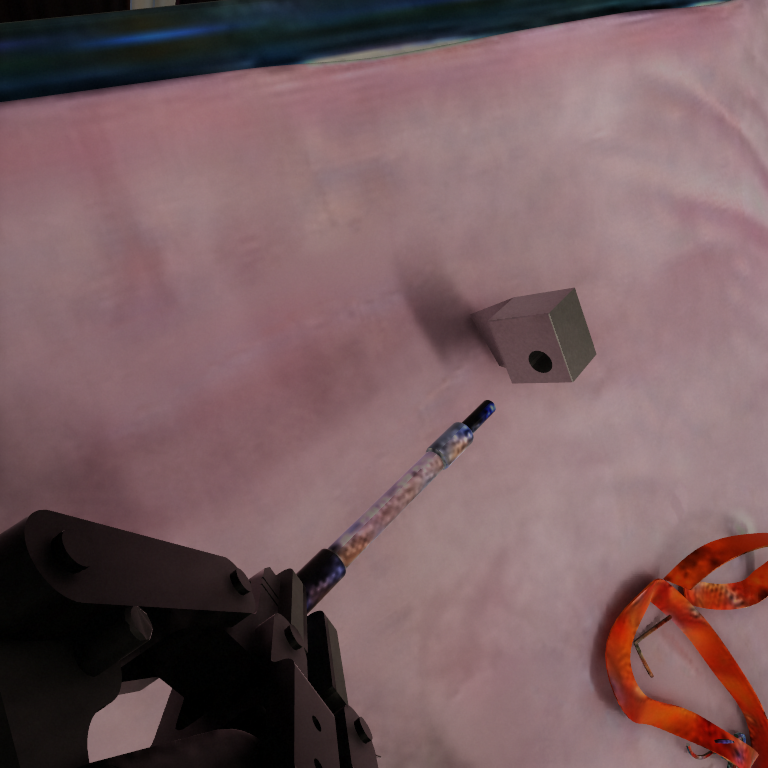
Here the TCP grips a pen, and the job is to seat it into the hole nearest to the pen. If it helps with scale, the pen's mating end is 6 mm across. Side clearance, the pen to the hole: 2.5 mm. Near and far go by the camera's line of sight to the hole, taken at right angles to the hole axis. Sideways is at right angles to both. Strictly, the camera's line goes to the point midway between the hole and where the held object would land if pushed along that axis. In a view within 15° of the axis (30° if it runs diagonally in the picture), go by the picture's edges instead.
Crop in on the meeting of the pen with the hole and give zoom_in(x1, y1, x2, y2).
zoom_in(420, 310, 570, 460)
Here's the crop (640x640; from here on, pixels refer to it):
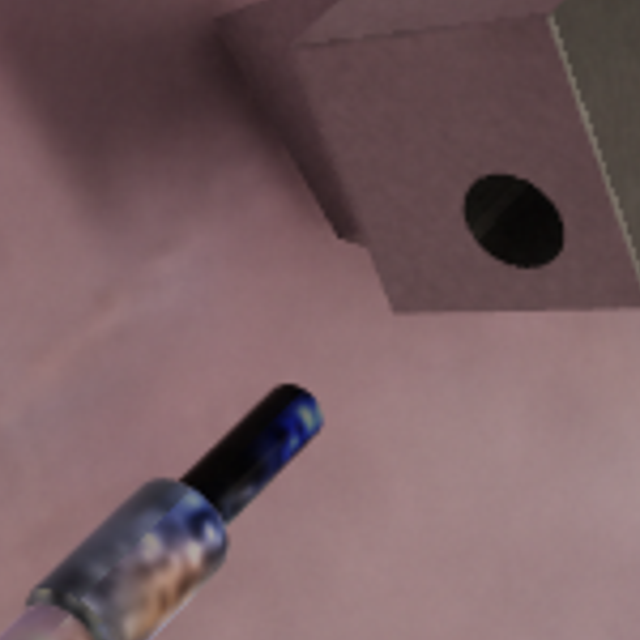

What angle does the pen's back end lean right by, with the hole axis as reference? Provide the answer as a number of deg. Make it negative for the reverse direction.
-1

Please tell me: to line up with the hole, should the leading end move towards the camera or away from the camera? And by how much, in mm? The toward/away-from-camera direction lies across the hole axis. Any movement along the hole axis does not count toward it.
towards, 3.0 mm

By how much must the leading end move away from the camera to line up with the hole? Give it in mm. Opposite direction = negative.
-3.0

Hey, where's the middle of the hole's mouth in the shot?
(513, 221)

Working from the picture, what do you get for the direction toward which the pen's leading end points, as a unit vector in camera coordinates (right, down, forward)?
[0.64, -0.51, 0.57]

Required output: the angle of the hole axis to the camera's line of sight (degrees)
43°

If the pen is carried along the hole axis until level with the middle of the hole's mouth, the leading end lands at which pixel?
(477, 219)
